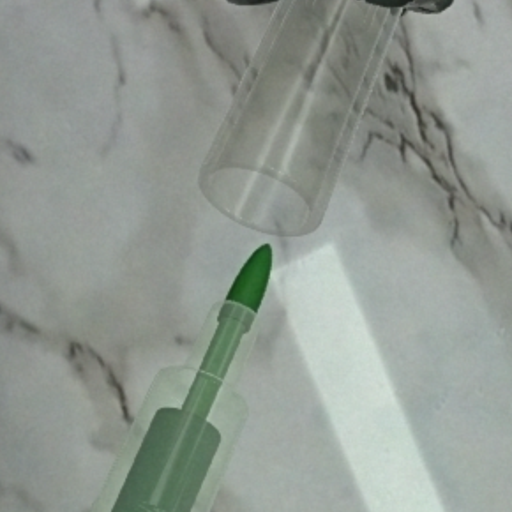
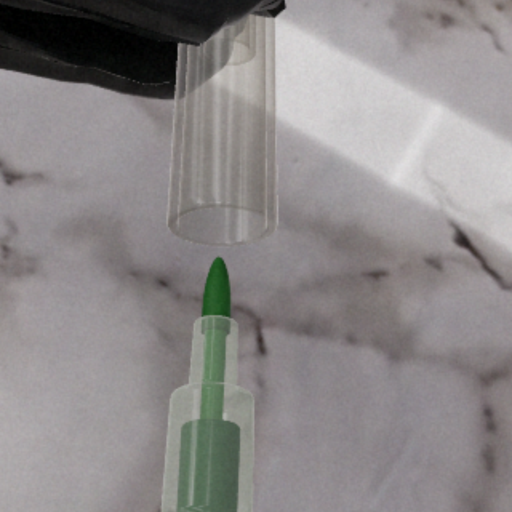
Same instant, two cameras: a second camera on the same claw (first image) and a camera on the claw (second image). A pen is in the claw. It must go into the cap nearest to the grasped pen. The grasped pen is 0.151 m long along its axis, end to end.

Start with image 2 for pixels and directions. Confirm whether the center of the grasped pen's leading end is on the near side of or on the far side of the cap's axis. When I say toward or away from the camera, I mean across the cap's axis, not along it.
Near side
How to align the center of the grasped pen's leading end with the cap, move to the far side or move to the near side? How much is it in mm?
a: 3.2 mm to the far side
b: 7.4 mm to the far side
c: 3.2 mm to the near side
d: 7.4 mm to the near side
a
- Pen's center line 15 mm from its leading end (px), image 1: (194, 413)
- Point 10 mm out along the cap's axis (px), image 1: (212, 308)
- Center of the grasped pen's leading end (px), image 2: (219, 256)
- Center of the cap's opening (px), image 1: (258, 200)
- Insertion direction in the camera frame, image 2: [-0.02, -0.88, 0.47]
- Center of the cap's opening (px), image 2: (222, 226)
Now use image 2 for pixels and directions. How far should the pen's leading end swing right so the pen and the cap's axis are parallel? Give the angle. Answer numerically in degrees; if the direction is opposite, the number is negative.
-1
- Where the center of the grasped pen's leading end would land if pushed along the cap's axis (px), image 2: (220, 213)
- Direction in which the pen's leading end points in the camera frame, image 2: [0.00, -0.88, 0.48]
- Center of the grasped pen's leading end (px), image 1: (268, 243)
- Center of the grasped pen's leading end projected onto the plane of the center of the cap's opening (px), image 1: (288, 196)
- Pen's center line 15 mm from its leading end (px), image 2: (211, 416)
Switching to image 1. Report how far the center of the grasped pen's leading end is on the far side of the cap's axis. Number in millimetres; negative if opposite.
-2.4
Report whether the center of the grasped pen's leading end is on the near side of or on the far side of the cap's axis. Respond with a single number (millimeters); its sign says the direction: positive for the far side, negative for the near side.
-2.4
